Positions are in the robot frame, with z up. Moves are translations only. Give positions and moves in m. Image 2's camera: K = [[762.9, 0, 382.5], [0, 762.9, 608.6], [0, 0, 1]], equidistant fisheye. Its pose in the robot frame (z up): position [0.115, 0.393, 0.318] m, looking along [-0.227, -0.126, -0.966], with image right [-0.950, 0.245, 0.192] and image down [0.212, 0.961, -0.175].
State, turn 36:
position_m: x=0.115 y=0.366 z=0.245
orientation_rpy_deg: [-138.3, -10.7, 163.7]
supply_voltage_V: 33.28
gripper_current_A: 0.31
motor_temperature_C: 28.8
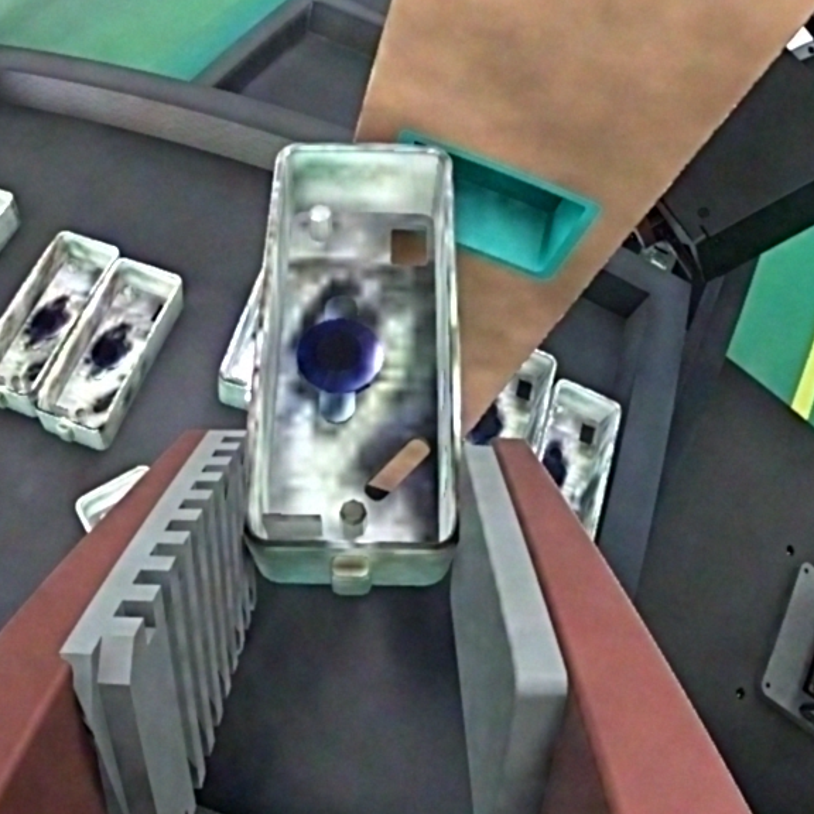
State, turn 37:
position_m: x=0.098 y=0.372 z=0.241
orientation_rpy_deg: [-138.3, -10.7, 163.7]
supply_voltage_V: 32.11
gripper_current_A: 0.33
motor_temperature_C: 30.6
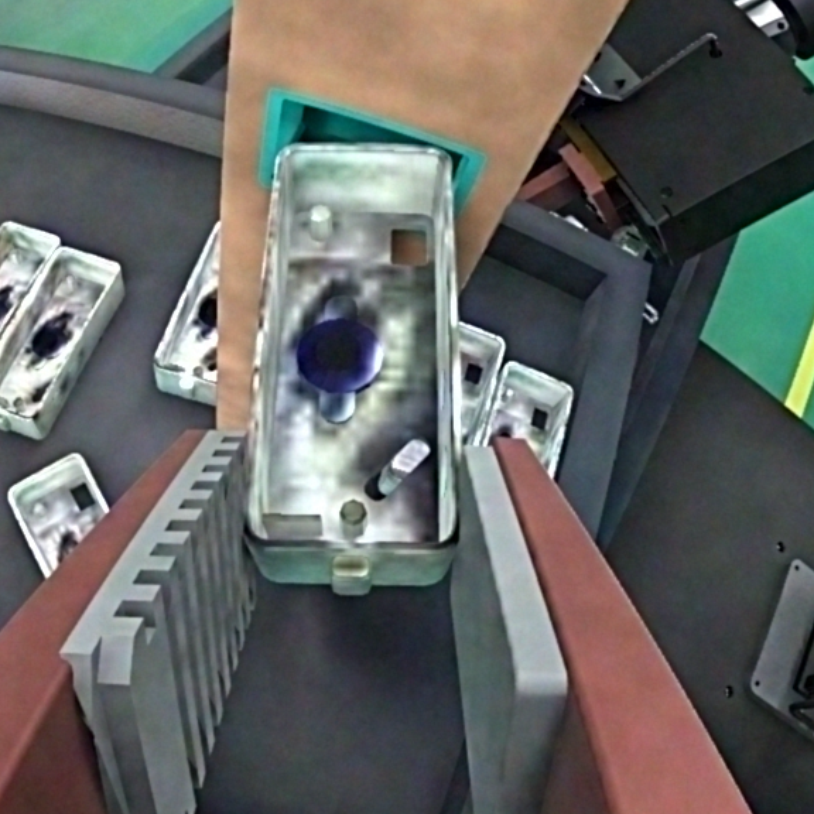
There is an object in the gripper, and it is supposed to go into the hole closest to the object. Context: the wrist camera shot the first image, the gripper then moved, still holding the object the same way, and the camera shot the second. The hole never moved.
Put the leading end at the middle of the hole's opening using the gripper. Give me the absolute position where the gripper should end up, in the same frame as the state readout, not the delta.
x=0.098 y=0.371 z=0.240

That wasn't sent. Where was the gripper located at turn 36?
x=0.115 y=0.366 z=0.245
